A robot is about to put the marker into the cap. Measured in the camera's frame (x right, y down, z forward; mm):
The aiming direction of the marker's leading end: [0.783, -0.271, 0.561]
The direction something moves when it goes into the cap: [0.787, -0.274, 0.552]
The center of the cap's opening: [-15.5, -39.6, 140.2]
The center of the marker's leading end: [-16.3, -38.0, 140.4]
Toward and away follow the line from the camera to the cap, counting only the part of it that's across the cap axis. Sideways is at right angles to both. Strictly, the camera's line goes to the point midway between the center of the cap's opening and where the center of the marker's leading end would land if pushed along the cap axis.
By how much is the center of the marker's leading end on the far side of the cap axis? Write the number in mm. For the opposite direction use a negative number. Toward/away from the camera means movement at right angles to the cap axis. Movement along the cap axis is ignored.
+0.4
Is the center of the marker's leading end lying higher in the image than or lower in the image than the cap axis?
Lower
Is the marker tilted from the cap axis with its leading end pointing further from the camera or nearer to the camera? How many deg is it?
Further, 1 deg
